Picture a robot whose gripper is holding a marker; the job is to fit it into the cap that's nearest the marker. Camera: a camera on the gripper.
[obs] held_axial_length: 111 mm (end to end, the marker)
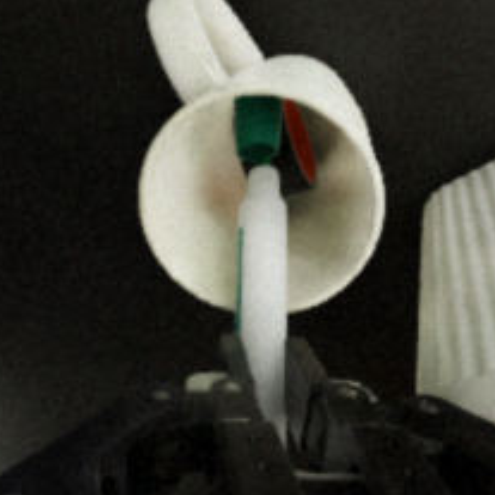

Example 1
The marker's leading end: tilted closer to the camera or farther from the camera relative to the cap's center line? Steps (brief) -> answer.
If it were straight, the marker would be seen about 62° from end-on
It's seen about 56° from end-on
Its tail end leans 62 - 56 = 6° closer to the camera, so its leading end points farther from the camera
Answer: farther
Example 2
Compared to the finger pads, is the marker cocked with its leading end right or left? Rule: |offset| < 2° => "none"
none
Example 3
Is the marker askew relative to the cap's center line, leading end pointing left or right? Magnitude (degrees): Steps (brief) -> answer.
Leading end at (263, 156)
50 mm back along its center line: (261, 279)
If it were straight, that would be at (259, 283)
The difference has a component of 2.0 px right
At about 2.76 px/mm, that's 2.0 / 2.76 = 0.7 mm
Its tail end leans asin(0.7 / 50) = 1° that way, so its leading end points left
Answer: left, 1°
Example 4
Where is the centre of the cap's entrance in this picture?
(257, 151)
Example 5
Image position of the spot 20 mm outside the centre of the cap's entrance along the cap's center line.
(255, 201)
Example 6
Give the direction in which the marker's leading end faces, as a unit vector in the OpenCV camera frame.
[0.06, -0.97, 0.22]
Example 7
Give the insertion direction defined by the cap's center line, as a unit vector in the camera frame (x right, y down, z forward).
[0.05, -0.99, 0.12]
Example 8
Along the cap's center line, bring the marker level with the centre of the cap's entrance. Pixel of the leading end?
(264, 149)
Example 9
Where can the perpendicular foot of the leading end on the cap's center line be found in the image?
(257, 159)
